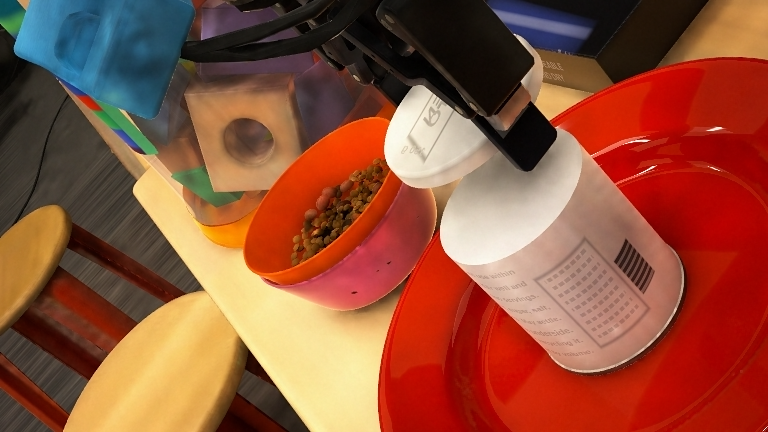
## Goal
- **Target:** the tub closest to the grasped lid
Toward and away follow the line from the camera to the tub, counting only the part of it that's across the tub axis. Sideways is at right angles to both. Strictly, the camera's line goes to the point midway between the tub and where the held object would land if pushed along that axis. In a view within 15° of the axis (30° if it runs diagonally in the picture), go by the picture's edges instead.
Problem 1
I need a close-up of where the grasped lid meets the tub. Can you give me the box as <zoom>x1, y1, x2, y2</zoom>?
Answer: <zoom>340, 0, 740, 400</zoom>
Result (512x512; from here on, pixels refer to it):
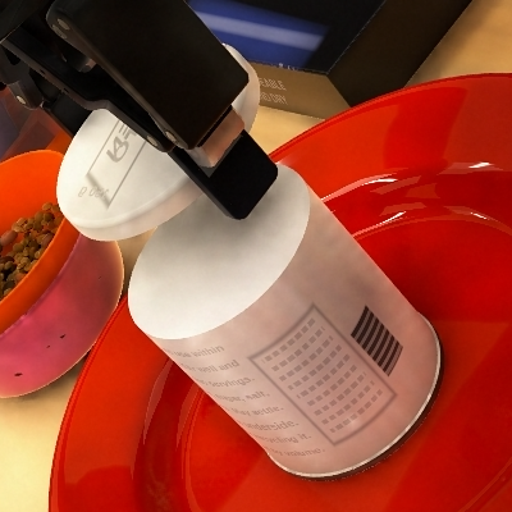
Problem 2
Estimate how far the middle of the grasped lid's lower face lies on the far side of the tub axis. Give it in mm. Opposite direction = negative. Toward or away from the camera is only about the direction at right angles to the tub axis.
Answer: +22.4
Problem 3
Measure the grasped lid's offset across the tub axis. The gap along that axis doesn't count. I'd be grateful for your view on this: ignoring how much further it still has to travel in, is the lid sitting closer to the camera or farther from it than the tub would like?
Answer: farther
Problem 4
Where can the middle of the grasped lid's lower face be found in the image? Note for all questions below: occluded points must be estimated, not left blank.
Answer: (162, 147)
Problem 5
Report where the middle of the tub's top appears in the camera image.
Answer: (215, 248)
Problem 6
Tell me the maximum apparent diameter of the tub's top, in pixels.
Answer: 221
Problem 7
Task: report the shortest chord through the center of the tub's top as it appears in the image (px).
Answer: 123
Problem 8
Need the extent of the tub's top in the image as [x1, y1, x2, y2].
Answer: [127, 163, 309, 338]
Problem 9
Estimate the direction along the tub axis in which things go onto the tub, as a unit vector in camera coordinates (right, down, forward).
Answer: [0.63, 0.60, 0.50]
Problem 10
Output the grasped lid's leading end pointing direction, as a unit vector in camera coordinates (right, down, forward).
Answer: [0.64, 0.58, 0.50]
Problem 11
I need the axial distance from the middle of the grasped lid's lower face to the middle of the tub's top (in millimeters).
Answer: 29.5
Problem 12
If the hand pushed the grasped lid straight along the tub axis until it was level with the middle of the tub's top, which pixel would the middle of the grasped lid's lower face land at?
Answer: (212, 201)
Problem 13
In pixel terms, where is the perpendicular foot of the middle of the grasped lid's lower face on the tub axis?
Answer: (162, 192)
